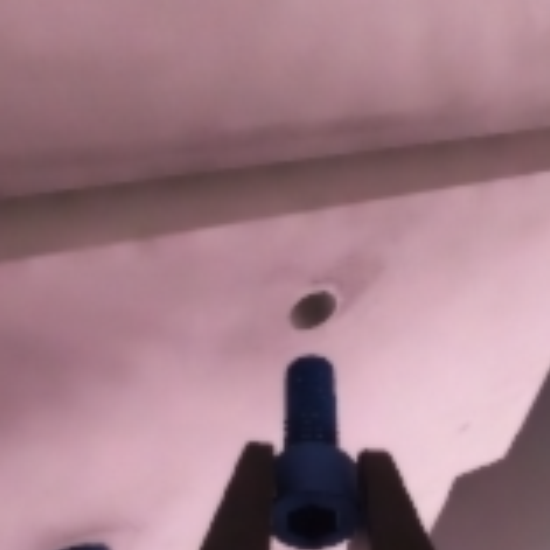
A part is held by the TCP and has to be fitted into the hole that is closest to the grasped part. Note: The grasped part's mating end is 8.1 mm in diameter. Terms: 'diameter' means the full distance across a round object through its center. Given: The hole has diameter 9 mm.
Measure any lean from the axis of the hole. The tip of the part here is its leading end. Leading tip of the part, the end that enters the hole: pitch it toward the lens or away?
Toward the lens
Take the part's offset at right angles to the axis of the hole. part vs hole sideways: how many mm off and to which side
6 mm, left
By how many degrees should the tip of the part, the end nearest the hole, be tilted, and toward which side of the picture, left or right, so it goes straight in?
18.8° to the left
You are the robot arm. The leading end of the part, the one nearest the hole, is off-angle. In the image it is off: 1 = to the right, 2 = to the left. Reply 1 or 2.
1
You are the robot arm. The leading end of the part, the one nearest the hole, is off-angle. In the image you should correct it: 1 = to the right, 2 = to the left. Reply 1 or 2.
2
